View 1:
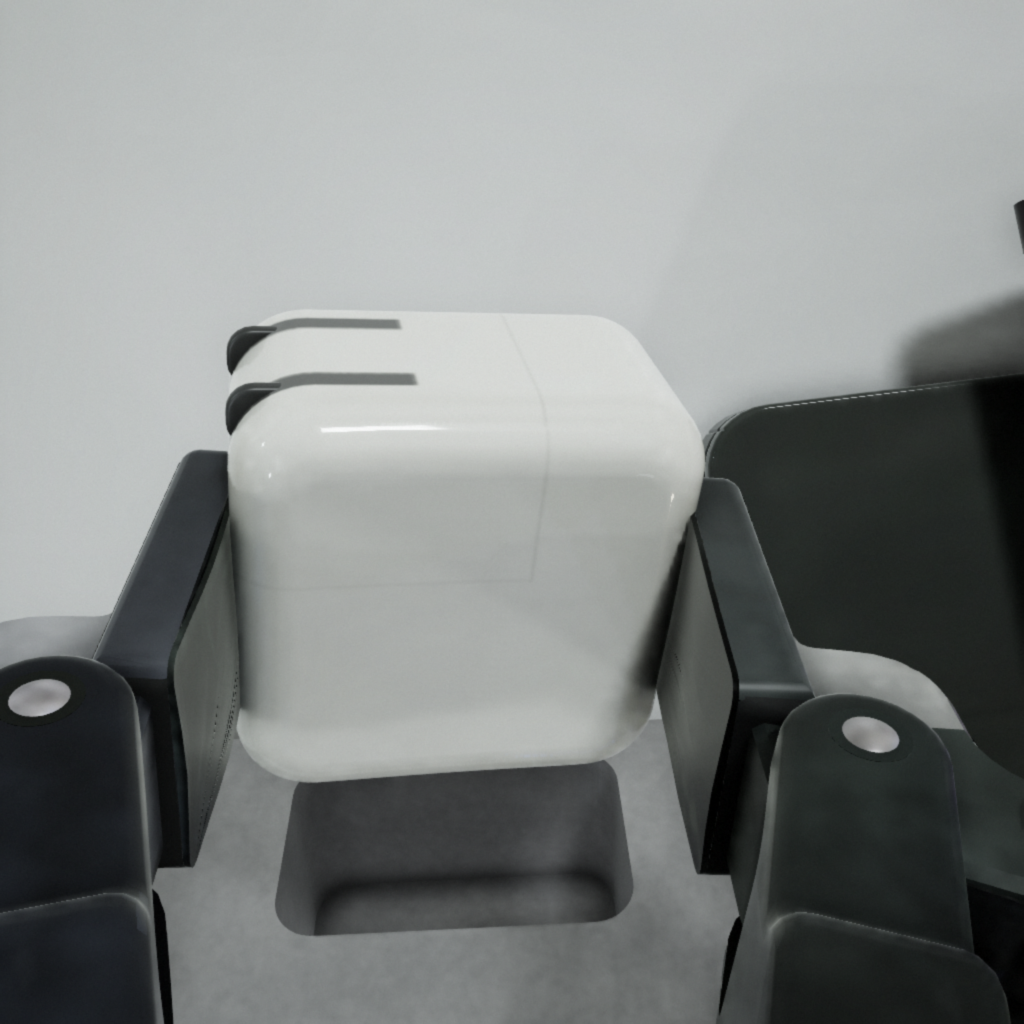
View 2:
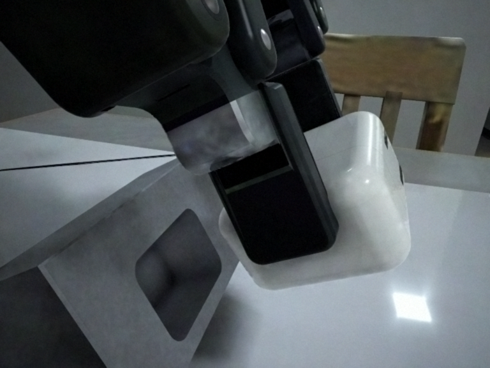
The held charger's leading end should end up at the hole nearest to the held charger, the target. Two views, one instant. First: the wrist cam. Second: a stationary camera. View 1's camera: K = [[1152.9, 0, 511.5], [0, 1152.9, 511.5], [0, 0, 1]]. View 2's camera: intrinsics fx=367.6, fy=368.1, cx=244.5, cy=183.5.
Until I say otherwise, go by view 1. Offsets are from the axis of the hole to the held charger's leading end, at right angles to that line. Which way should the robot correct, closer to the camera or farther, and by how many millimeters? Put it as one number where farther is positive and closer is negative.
+9.0 mm
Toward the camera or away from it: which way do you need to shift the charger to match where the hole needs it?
Away
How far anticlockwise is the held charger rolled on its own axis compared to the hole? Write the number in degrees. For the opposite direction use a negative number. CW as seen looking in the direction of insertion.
9.3
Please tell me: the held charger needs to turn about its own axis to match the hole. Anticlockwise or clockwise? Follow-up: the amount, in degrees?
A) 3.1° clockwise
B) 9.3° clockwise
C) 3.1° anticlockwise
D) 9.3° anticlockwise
B
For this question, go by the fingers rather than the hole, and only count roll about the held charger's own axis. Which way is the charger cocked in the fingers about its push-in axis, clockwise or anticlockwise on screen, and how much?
anticlockwise, 10.0°
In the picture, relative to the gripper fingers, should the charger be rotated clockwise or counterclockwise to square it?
It should be rotated clockwise.
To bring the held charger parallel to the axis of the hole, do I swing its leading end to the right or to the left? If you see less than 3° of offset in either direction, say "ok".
Right
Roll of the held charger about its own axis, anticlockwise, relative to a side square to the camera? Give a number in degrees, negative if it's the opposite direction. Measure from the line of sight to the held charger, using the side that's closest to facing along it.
11.5
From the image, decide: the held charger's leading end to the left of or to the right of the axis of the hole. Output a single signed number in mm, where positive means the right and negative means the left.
-1.1
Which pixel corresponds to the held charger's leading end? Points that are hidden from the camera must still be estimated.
(435, 705)
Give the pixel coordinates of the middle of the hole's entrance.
(455, 836)
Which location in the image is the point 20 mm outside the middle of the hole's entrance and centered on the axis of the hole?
(446, 728)
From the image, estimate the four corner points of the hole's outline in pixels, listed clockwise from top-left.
(298, 764), (612, 749), (639, 919), (268, 938)
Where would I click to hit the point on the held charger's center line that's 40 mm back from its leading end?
(462, 400)
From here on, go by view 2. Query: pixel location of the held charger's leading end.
(252, 217)
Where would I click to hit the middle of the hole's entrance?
(185, 267)
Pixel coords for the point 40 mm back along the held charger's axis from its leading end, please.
(375, 181)
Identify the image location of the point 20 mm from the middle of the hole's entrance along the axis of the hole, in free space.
(232, 251)
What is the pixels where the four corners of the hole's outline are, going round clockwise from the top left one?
(190, 204), (224, 265), (179, 349), (128, 268)
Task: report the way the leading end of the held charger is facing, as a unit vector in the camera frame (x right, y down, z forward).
[-0.82, 0.29, 0.49]
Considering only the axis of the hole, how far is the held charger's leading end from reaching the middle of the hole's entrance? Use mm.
32.2 mm
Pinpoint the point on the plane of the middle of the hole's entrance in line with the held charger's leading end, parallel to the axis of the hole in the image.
(173, 245)
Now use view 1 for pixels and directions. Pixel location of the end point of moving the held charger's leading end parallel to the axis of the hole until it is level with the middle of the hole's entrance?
(451, 889)
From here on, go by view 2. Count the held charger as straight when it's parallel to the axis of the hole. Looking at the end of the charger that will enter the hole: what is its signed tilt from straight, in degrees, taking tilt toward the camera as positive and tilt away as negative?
-7.1°
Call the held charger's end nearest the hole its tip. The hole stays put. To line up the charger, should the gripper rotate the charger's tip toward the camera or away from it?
Rotate the tip 7.1° toward the camera.
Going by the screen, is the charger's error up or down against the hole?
The error is up on the screen.
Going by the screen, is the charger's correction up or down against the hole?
The correction is down on the screen.
